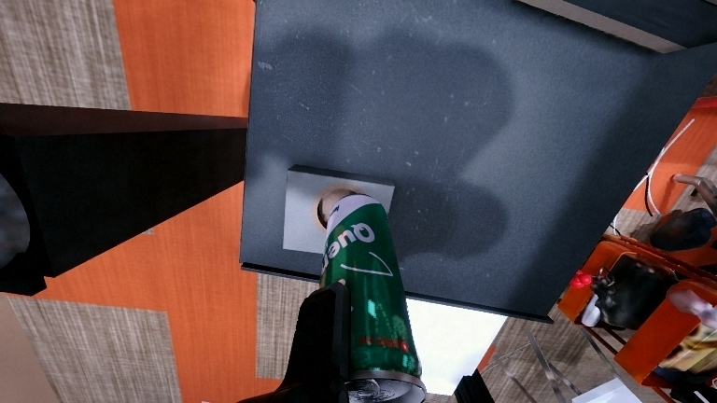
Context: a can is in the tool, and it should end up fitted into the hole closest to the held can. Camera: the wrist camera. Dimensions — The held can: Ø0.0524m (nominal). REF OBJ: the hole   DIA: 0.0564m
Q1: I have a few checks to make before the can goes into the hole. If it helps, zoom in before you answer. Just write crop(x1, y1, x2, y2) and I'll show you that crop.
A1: crop(180, 73, 510, 403)
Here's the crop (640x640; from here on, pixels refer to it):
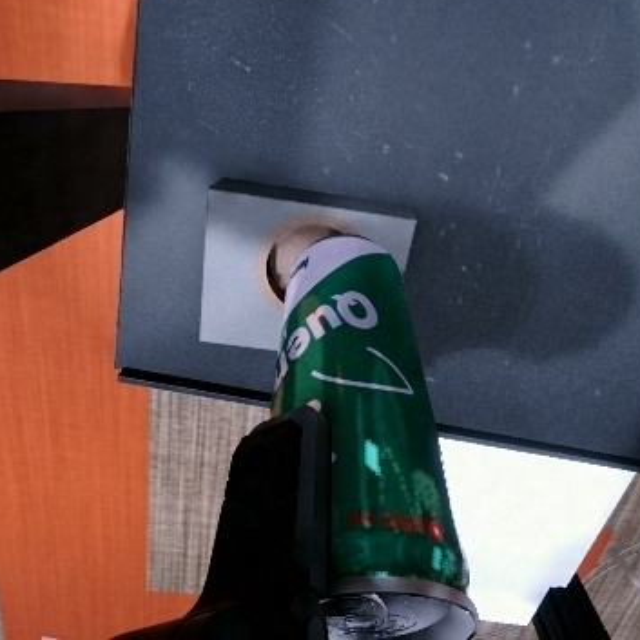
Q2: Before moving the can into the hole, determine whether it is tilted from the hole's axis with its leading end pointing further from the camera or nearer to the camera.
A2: Nearer
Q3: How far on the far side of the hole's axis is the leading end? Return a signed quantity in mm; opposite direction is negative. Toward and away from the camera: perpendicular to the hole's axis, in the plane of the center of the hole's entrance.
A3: -16
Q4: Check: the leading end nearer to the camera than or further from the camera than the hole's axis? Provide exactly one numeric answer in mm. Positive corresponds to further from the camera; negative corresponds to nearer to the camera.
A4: -16
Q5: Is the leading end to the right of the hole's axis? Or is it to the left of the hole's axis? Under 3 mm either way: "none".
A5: Right
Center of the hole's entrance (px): [314, 271]
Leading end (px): [344, 274]
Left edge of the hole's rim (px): [265, 268]
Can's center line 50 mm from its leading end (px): [347, 352]
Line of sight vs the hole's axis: 23°
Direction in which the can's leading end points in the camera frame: [-0.03, -0.55, 0.83]
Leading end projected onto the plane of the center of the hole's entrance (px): [343, 246]
